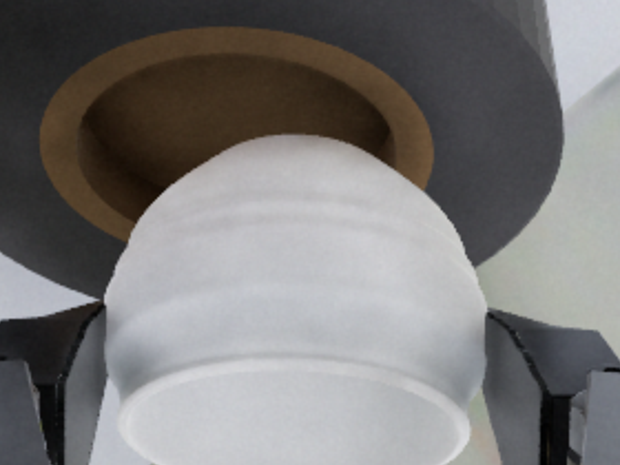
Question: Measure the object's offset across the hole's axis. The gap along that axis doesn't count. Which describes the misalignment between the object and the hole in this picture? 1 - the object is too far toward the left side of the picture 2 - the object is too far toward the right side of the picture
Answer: 2
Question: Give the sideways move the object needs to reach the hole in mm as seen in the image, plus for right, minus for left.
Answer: -11 mm
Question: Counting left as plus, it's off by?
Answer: -11 mm
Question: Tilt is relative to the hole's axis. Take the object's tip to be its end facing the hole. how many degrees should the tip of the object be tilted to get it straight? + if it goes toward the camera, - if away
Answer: -6°
